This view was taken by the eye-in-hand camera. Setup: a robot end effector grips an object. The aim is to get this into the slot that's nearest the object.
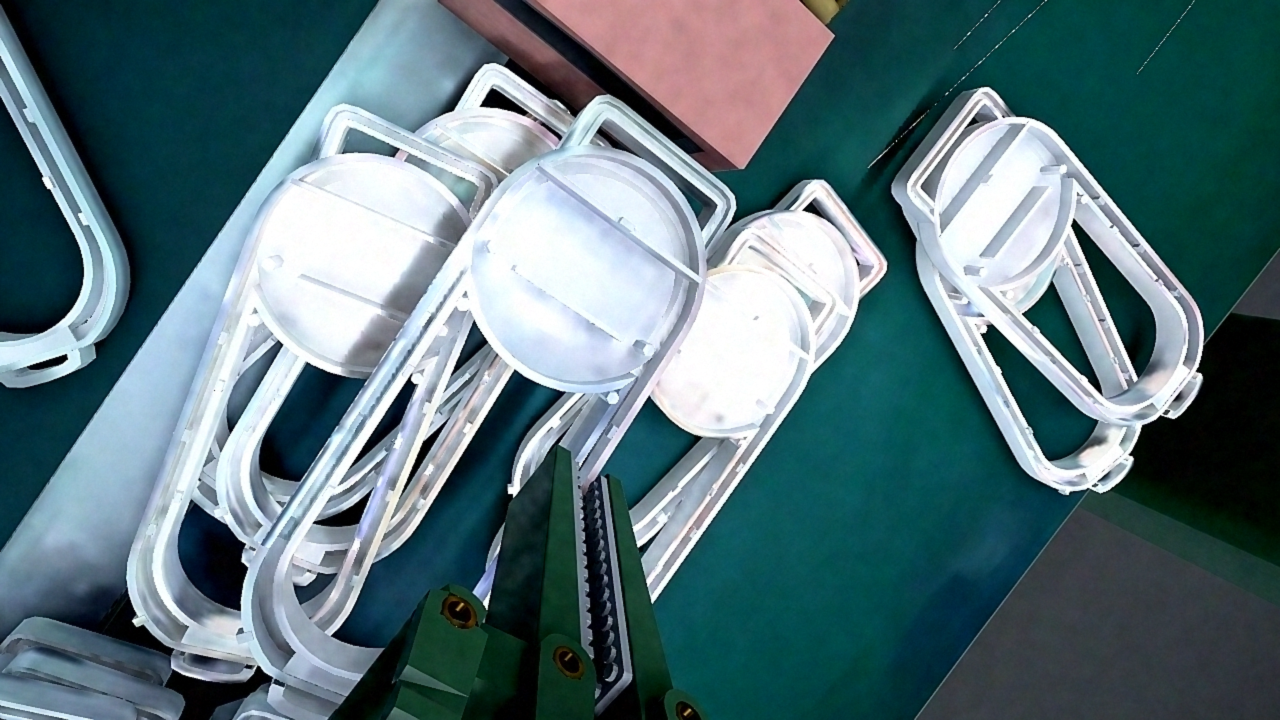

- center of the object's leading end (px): (669, 147)
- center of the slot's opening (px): (584, 61)
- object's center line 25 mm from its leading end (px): (618, 225)
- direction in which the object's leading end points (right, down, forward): [0.54, -0.84, 0.03]
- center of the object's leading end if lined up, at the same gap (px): (573, 78)
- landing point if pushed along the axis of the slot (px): (680, 131)
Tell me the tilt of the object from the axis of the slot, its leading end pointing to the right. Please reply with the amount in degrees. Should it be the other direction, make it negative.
-1
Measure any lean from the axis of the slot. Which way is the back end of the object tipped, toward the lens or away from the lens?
Toward the lens
